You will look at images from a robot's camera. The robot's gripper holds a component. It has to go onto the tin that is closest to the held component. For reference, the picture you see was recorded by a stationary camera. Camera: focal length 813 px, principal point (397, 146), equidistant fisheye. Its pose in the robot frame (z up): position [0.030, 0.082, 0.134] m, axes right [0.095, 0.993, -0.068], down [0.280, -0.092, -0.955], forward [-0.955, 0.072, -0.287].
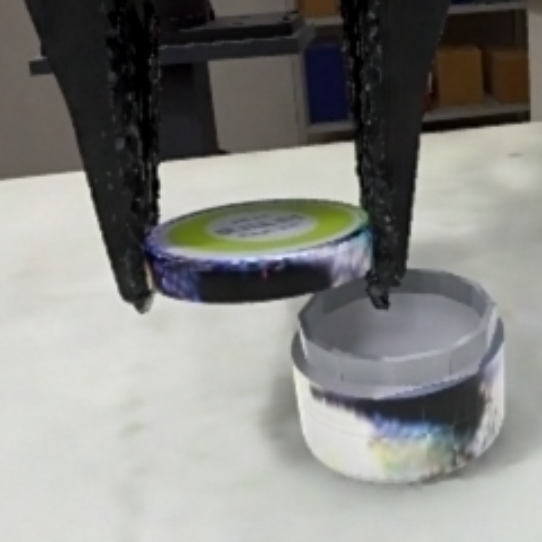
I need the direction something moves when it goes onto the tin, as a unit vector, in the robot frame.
[0.00, 0.00, -1.00]
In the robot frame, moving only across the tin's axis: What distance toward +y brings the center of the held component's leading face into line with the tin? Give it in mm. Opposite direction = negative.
22.5
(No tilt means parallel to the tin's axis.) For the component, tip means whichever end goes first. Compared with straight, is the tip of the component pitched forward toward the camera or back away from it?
The tip is pitched forward toward the camera.
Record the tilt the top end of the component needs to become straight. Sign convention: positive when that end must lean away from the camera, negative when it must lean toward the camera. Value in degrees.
-7°
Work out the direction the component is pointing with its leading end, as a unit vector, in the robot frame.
[0.12, -0.02, -0.99]
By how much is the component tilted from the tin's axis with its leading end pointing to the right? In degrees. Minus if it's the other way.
-2
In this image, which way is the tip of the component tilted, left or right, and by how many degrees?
Left, 2 degrees
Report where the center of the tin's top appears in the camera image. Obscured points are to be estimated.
(396, 309)
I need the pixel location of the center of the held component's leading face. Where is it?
(262, 263)
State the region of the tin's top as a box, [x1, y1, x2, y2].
[299, 267, 494, 361]
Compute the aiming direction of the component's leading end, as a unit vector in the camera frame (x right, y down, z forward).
[0.06, 0.98, 0.17]
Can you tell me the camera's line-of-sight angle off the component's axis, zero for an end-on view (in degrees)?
73 degrees
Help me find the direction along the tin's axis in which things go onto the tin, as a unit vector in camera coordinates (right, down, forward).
[0.07, 0.96, 0.29]
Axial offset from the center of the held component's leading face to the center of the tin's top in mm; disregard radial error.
11.4 mm
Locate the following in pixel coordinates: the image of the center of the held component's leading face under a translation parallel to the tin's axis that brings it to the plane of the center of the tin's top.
(270, 321)
